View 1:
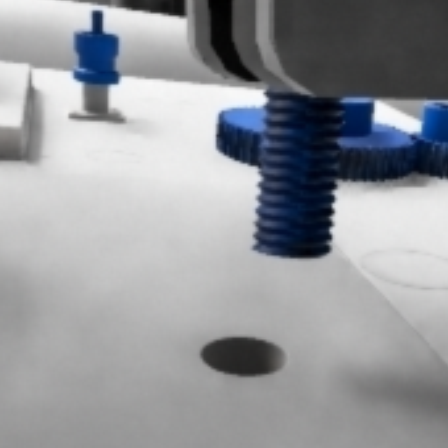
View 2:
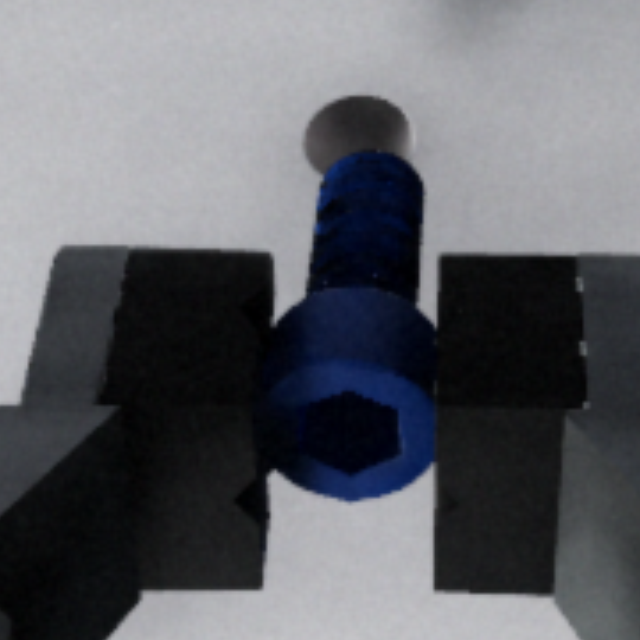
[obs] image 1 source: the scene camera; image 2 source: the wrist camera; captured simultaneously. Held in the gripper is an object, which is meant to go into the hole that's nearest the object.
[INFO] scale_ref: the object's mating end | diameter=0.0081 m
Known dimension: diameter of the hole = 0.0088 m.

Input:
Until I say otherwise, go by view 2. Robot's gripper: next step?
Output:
Swing the object's tail end 7 degrees right, pivoting on its leading end. Shift the object 1 mm left and 4 mm farther from the camera. Then push it straight in.
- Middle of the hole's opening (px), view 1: (245, 354)
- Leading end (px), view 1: (291, 250)
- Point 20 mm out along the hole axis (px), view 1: (261, 172)
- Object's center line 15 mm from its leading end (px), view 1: (304, 102)
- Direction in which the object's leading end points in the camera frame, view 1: [-0.12, 0.97, 0.23]
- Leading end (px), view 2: (372, 189)
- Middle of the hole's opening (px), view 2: (359, 141)
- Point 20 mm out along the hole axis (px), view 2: (376, 293)
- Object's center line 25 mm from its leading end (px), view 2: (352, 400)
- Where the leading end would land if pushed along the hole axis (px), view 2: (361, 103)
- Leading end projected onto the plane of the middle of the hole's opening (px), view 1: (281, 354)

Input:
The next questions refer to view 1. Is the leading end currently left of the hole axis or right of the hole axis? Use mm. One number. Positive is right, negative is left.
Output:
+4

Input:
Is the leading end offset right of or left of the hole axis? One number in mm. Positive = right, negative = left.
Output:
+4
